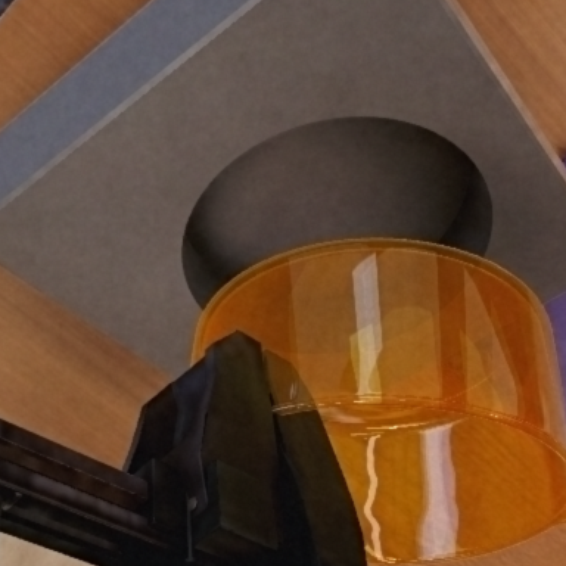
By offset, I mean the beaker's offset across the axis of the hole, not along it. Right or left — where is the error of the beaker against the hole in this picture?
Right
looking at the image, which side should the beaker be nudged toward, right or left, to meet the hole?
left
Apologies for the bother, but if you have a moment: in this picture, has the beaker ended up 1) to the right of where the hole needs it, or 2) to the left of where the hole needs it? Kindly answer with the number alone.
1
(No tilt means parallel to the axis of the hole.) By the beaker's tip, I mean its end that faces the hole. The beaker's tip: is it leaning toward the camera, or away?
toward
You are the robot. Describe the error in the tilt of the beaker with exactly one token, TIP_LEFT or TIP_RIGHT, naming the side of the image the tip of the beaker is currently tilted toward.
TIP_RIGHT
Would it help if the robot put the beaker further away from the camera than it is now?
Yes
